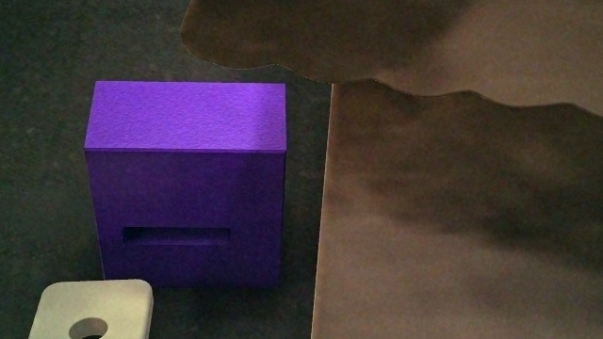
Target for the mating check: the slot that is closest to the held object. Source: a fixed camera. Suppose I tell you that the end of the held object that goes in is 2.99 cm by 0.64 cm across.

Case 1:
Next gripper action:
Swing the held object's back end 2° to the right and 14° away from the viewer, pivoting on its leading end. Twist it 4° clockwise, as seen from its back end. Shift the held object 2.0 cm to the right and 0.6 cm toward the viewer. Then push it straight in.
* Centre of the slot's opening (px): [176, 236]
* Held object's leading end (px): [99, 287]
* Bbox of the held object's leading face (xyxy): [49, 275, 149, 299]
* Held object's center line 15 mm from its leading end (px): [91, 322]
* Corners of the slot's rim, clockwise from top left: [120, 226], [230, 227], [231, 245], [123, 244]
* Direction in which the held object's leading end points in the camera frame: [-0.03, -0.52, 0.85]
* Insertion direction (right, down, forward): [-0.03, -0.71, 0.71]
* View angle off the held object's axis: 39°
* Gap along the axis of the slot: 1.7 cm
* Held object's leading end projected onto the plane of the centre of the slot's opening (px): [106, 241]
